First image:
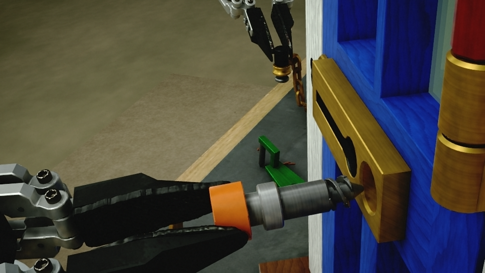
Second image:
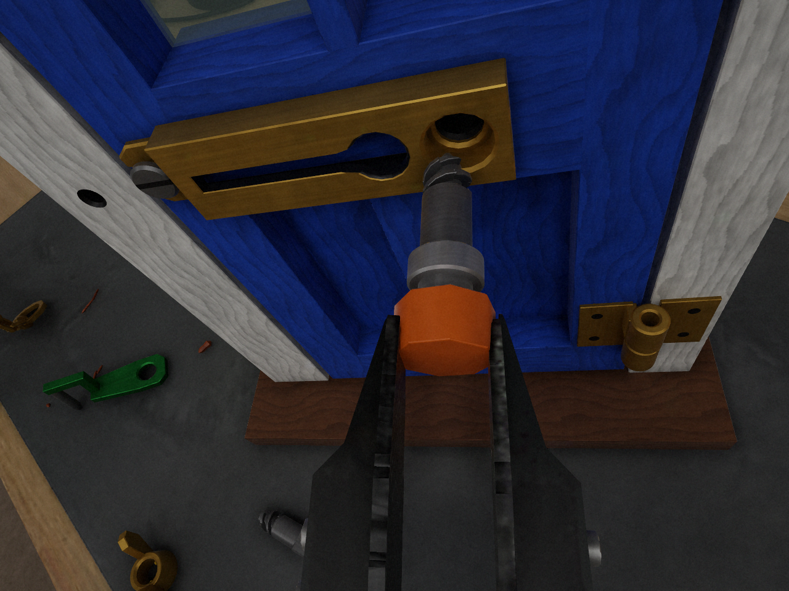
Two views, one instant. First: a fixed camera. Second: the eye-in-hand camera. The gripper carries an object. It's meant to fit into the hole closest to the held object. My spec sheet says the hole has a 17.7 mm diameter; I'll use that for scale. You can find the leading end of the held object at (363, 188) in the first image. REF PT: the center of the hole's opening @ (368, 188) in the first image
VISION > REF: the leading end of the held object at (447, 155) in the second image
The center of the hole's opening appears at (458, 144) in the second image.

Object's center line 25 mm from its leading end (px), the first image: (296, 200)
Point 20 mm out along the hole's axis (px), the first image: (314, 195)
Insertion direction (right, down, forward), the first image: [0.99, -0.13, 0.08]
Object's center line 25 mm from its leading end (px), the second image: (446, 236)
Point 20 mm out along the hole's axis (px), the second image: (458, 205)
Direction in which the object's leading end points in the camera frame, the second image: [0.06, -0.89, 0.46]
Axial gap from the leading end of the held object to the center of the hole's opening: 1 mm
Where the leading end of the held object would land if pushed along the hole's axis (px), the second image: (447, 152)
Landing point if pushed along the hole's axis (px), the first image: (365, 187)
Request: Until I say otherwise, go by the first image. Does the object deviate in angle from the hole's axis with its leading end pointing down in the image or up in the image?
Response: Up
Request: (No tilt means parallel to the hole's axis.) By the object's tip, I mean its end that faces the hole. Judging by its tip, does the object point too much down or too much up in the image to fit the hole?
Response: up
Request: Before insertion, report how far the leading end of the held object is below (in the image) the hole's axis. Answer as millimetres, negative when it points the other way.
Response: 0
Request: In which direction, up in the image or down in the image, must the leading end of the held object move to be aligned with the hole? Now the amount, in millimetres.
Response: 0 mm
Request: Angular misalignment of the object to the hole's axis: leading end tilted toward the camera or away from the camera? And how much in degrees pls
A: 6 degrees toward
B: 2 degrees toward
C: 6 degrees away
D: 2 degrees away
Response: B
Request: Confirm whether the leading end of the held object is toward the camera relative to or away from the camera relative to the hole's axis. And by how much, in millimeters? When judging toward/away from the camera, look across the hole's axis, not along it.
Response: 4 mm away
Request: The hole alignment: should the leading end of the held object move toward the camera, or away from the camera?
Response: Toward
